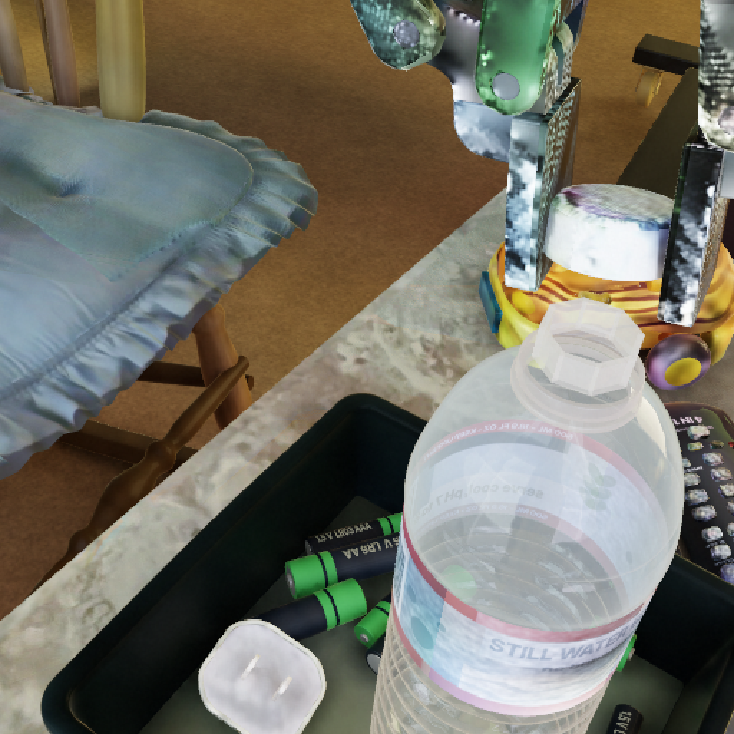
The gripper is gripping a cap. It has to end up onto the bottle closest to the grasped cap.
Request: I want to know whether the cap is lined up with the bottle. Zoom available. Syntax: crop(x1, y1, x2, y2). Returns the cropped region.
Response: crop(410, 120, 710, 420)
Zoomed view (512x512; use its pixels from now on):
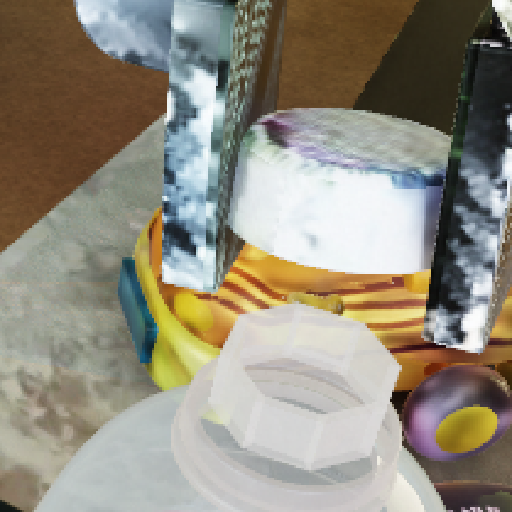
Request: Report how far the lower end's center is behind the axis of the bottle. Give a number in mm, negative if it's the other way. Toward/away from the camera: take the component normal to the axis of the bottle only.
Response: 7
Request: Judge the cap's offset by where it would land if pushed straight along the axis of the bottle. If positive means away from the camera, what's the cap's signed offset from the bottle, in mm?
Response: +7 mm
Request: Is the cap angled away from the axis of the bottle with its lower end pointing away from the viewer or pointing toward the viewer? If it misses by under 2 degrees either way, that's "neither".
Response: Toward
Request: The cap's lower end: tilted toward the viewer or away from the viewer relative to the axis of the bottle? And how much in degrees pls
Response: Toward, 14.5 degrees
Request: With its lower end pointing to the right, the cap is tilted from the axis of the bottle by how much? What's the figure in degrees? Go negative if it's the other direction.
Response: 5.9
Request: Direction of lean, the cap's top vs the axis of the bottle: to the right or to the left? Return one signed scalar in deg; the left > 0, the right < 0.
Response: 5.9
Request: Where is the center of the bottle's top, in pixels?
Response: (310, 360)
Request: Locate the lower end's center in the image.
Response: (341, 230)
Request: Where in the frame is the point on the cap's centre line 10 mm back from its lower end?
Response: (356, 147)
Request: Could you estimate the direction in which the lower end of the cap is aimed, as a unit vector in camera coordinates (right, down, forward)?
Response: [-0.06, 0.88, 0.46]
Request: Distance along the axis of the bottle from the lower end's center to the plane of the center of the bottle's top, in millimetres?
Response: 14 mm
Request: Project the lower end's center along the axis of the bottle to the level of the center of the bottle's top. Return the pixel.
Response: (313, 324)
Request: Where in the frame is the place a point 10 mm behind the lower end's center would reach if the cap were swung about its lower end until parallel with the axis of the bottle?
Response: (362, 158)
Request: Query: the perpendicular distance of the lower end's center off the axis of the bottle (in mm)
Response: 7 mm
